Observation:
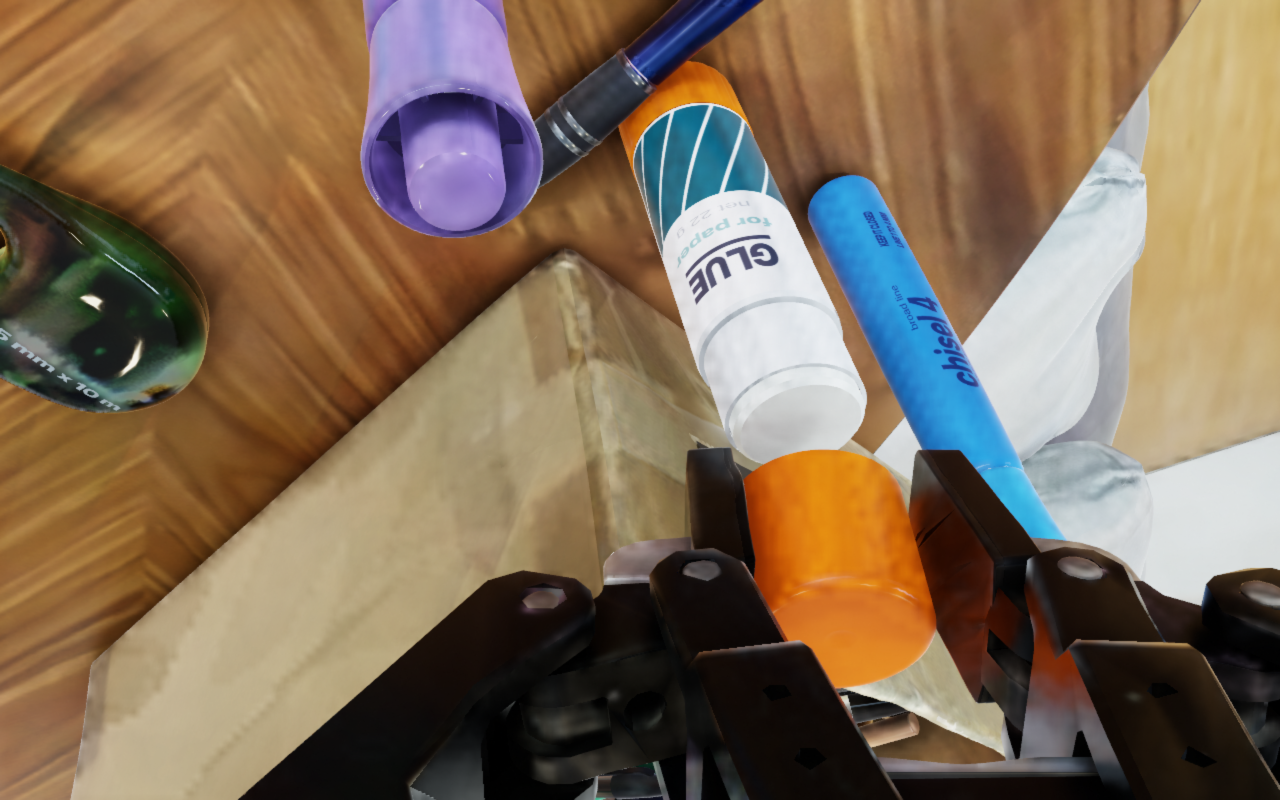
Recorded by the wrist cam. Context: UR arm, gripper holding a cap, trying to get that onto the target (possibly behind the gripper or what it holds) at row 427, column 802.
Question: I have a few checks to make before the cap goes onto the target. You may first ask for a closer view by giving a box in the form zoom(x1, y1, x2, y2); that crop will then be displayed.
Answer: zoom(620, 340, 980, 700)
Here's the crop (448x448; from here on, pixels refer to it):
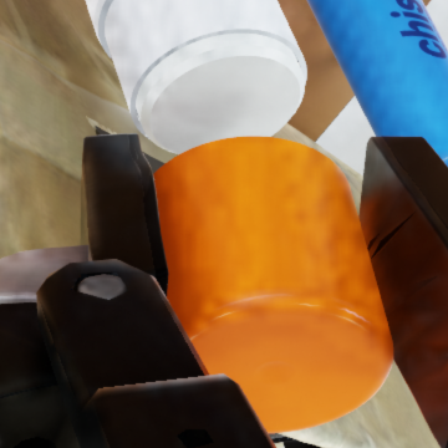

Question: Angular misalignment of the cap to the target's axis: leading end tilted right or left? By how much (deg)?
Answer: Right, 8 degrees

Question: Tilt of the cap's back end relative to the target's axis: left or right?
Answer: Left

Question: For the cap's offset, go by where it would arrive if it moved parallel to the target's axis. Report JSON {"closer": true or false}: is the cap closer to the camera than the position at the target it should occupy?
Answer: {"closer": false}

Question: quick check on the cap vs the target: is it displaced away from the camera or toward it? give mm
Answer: away from the camera, 1.5 mm

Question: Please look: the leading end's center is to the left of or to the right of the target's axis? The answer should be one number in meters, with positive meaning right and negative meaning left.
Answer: -0.0026

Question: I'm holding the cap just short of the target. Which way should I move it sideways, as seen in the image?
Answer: Right.

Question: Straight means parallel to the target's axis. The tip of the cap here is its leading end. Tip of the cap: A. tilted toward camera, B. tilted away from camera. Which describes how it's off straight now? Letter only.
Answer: B
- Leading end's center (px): (242,208)
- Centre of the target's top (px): (226,109)
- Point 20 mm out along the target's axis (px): (272,227)
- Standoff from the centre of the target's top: 0.0150 m
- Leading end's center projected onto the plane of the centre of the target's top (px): (210,122)
